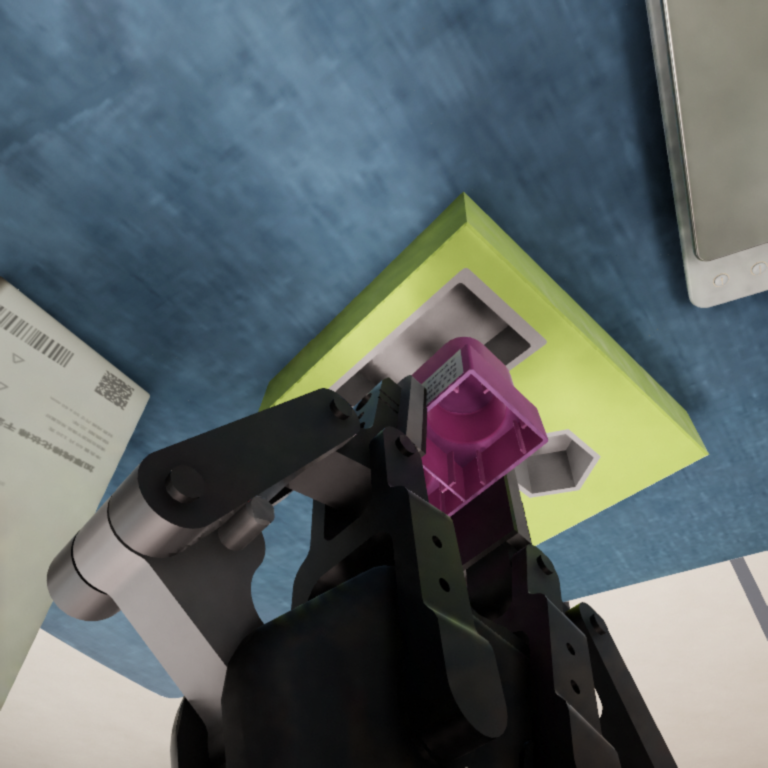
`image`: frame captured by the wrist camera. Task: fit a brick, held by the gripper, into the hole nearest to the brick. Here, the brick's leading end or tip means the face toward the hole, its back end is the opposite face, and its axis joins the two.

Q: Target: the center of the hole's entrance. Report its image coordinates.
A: (428, 370)
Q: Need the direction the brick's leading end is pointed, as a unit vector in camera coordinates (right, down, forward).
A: [0.07, -0.43, 0.90]
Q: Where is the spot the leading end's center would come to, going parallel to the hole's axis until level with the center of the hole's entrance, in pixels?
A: (429, 371)
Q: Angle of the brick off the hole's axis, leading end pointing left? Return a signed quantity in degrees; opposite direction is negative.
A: 0
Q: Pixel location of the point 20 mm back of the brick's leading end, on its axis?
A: (429, 440)
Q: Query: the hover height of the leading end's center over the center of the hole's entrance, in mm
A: 22
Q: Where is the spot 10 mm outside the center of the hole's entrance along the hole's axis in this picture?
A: (428, 386)
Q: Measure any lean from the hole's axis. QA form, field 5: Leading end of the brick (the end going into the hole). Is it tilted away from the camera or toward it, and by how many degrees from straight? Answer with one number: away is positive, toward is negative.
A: 12°
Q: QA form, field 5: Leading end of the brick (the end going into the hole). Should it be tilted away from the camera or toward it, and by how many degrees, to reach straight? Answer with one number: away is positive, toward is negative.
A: -12°
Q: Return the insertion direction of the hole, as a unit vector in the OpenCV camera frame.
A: [0.07, -0.62, 0.79]
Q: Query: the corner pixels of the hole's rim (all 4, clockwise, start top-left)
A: (333, 392), (460, 281), (532, 345), (402, 442)
